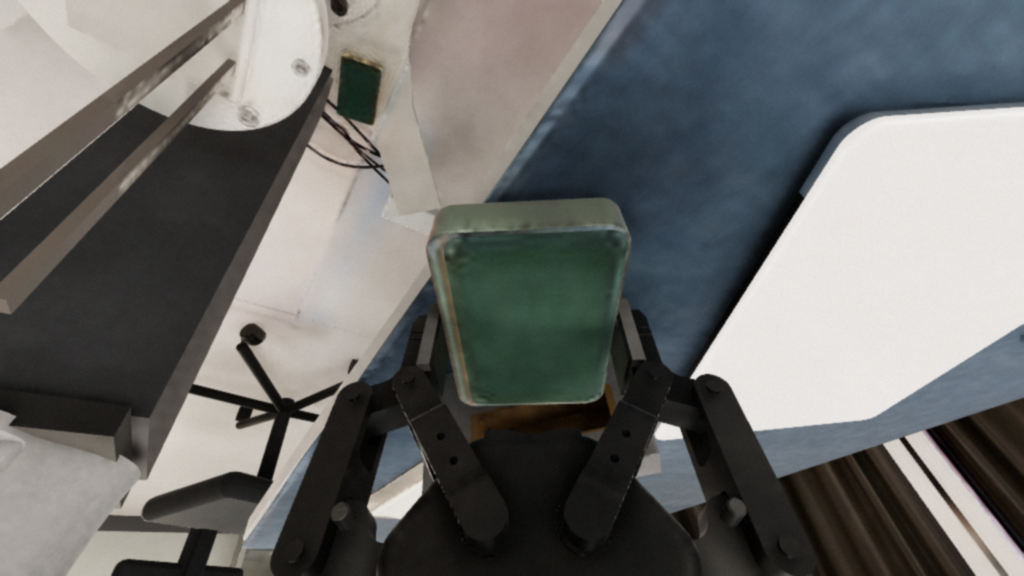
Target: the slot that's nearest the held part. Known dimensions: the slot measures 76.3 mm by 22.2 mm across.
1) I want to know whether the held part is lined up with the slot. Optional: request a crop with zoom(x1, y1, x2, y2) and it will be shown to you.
zoom(310, 160, 650, 500)
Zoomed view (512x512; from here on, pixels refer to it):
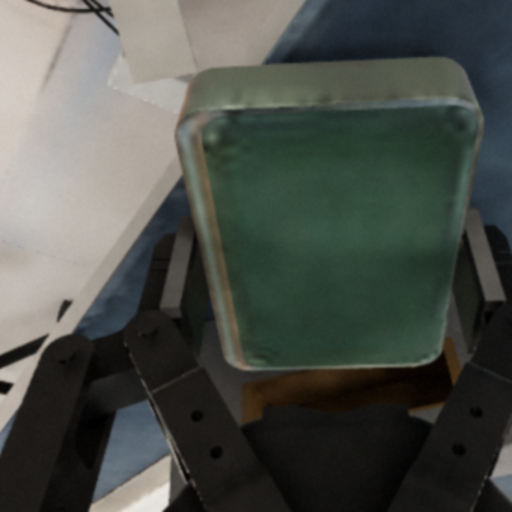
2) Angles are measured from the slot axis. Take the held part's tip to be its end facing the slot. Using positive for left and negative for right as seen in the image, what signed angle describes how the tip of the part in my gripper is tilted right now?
15°
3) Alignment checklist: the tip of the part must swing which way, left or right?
right
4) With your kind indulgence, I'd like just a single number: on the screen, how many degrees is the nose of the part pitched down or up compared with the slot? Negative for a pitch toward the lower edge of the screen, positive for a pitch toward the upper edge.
-9°
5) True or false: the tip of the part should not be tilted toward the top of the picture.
False
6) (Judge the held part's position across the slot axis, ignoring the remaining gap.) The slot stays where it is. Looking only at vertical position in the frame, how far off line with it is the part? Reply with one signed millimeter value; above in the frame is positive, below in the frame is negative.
+9.8 mm
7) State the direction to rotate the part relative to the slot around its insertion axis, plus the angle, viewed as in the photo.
counterclockwise, 4°
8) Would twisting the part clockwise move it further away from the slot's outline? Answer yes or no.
Yes
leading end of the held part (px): (331, 345)
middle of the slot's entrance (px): (347, 391)
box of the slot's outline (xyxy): [251, 341, 456, 441]
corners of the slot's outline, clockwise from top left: (251, 384), (441, 341), (456, 399), (253, 441)
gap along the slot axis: 19.2 mm
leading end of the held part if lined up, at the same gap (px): (334, 371)
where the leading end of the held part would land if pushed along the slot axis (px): (345, 366)
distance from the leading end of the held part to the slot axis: 9.8 mm
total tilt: 17°
